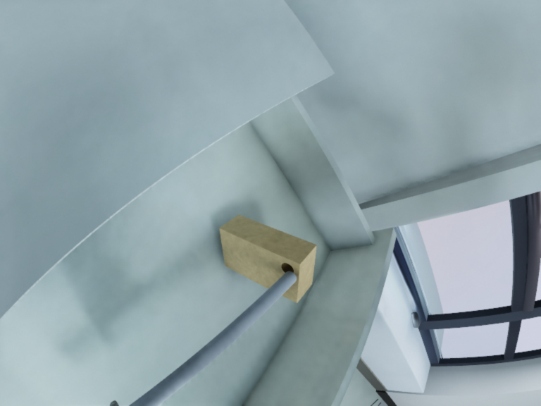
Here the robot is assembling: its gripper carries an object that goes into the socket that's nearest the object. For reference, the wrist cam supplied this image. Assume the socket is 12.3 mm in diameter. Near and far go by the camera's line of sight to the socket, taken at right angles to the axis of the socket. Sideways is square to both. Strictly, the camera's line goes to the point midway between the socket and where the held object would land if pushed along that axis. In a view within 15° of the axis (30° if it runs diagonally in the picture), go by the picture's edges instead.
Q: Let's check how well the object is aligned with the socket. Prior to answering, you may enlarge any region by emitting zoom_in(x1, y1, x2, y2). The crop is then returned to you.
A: zoom_in(230, 230, 330, 330)
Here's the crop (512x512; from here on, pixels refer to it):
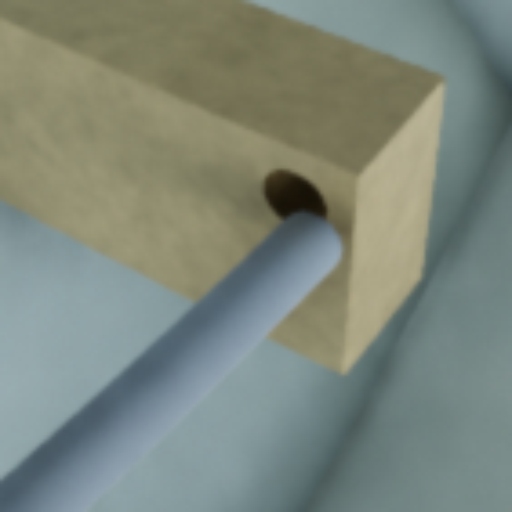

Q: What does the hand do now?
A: Tilt the object's tail end 3° to the right and 4° toward the viewer, pivoting on its leading end. Move the object 6.6 mm to the left. Then guide it straight in.
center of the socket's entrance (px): (294, 200)
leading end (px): (319, 233)
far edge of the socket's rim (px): (279, 217)
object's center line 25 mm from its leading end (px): (222, 328)
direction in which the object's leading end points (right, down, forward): [0.63, -0.42, 0.65]
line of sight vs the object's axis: 56°
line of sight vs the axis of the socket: 52°
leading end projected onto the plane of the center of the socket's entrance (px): (324, 227)
